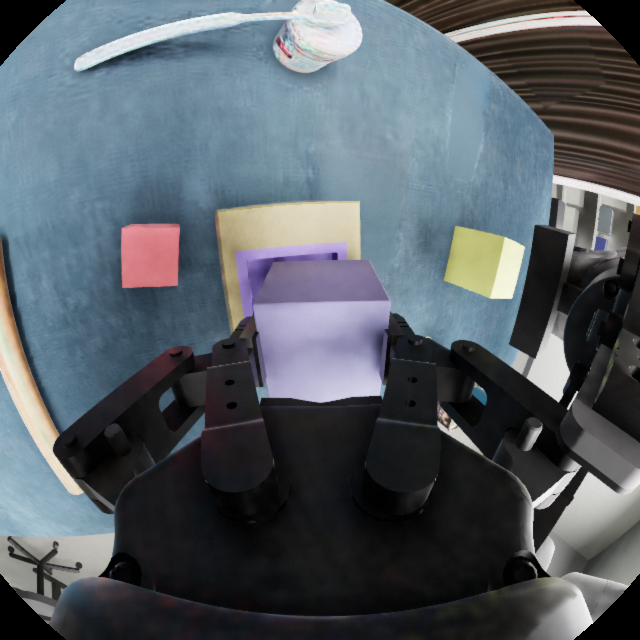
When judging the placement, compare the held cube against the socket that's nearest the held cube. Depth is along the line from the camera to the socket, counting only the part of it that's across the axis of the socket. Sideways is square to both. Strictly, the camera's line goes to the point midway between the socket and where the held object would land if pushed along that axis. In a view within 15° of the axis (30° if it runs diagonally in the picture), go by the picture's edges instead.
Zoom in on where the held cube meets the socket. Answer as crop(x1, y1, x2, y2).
crop(230, 210, 430, 410)
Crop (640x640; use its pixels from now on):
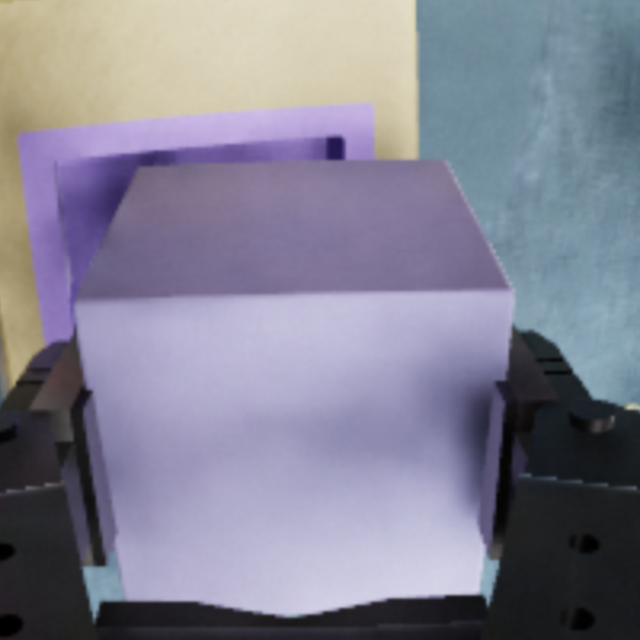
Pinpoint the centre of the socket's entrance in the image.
(210, 286)
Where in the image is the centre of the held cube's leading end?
(295, 299)
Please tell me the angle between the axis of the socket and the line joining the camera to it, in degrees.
19.4
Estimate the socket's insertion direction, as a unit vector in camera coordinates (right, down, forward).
[-0.20, -0.38, 0.90]
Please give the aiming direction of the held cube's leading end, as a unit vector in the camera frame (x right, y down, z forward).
[0.00, -0.49, 0.87]
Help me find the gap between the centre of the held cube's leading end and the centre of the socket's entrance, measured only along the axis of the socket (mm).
10.0
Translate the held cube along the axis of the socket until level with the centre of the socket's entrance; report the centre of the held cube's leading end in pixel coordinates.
(284, 281)
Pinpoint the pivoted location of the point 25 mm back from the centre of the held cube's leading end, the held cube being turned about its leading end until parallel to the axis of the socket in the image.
(331, 354)
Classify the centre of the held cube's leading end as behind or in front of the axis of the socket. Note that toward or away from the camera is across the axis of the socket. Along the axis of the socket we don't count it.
Behind
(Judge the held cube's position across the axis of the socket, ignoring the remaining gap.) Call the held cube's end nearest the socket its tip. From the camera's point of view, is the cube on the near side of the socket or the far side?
The far side.
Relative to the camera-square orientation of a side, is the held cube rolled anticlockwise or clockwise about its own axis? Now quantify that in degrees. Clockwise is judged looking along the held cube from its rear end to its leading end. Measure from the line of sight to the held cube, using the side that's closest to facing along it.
0.8 deg anticlockwise
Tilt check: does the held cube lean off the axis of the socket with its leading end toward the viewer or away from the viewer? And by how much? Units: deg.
1.4 deg toward
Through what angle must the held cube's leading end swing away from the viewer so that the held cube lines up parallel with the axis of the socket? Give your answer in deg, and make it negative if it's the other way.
1.4
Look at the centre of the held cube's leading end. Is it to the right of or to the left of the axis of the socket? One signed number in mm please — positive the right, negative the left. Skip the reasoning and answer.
12.3
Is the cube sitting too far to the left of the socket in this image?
No
